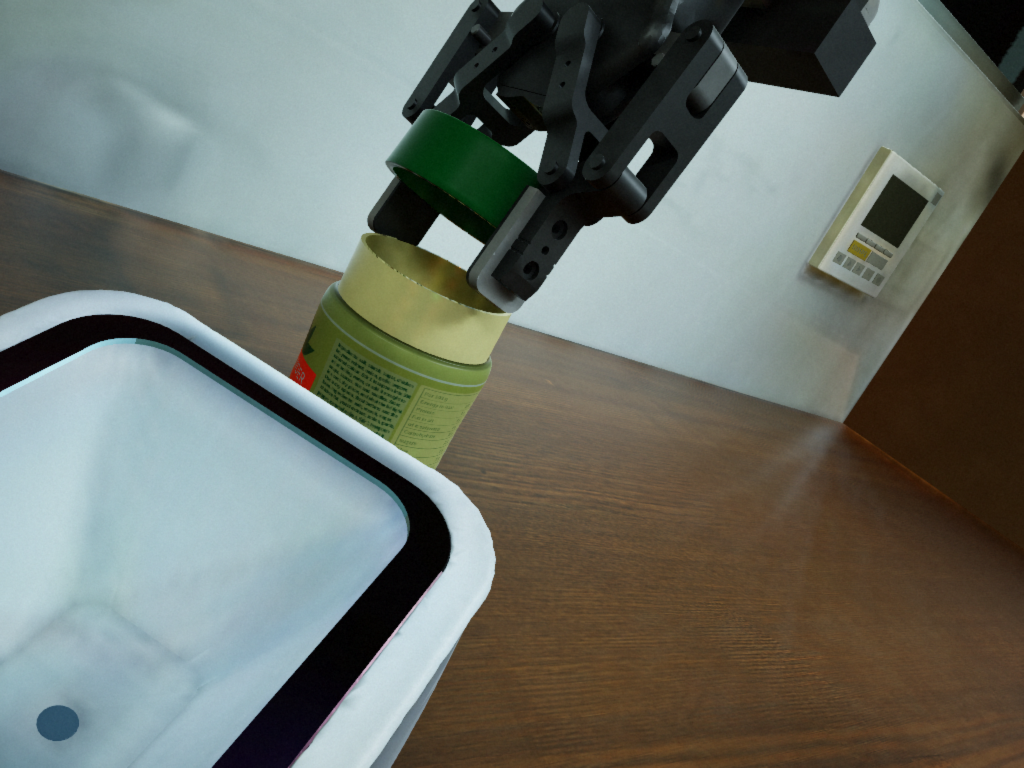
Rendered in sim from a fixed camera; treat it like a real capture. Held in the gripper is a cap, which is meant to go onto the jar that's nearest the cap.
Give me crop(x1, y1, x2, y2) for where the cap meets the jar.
crop(240, 80, 530, 370)
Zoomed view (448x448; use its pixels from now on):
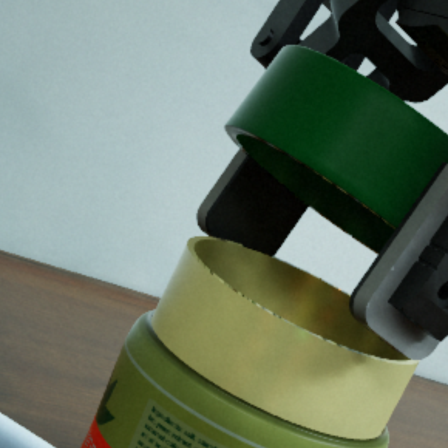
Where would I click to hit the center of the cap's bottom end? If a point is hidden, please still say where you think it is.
[346, 215]
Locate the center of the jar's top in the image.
[306, 298]
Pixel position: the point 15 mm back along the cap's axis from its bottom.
[383, 162]
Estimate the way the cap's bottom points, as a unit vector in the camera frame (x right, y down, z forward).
[-0.56, 0.83, 0.00]
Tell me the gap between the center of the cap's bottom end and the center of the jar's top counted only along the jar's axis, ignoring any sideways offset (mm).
22.1
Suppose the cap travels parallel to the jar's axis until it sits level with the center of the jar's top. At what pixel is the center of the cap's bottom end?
[305, 298]
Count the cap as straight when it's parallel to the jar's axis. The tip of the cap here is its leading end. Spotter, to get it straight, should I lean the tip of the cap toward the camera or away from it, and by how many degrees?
Away from the camera, 15°
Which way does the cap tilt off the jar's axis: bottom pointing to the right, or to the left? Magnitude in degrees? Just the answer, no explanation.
8° left
